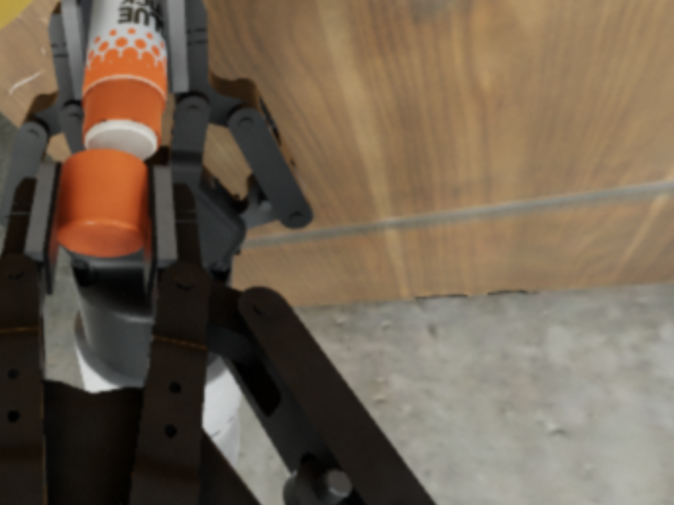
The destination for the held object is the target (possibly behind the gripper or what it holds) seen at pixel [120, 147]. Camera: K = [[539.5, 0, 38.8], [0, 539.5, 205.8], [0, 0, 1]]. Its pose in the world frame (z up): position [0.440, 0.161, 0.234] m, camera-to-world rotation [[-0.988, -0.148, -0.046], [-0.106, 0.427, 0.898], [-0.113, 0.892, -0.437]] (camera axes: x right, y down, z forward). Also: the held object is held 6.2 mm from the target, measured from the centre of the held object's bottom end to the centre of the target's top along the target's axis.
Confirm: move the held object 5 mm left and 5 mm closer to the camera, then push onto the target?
Not yet. That move goes the wrong way. Shift the held object 5 mm right and 5 mm closer to the camera. Then push it straight on.
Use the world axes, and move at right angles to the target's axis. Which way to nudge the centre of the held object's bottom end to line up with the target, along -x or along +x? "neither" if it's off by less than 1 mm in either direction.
-x
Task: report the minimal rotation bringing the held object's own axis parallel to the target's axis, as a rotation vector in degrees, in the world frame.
[0, 1, 0]
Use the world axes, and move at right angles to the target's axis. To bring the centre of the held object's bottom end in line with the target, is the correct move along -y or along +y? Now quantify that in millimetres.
-y, 5 mm
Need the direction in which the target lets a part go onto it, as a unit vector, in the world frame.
[0.00, 0.00, -1.00]
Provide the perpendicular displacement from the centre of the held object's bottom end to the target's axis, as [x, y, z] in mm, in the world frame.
[-3.7, -5.4, 0.0]
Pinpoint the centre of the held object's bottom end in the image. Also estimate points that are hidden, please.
(104, 171)
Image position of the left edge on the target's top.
(84, 146)
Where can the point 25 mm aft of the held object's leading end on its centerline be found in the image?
(100, 243)
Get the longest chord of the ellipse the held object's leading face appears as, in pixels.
86 px
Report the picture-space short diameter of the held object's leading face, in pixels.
43 px
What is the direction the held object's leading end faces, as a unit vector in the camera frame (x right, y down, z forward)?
[0.10, -0.89, 0.43]
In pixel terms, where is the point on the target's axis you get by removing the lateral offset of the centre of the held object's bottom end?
(119, 164)
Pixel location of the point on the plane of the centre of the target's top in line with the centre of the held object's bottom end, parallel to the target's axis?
(105, 154)
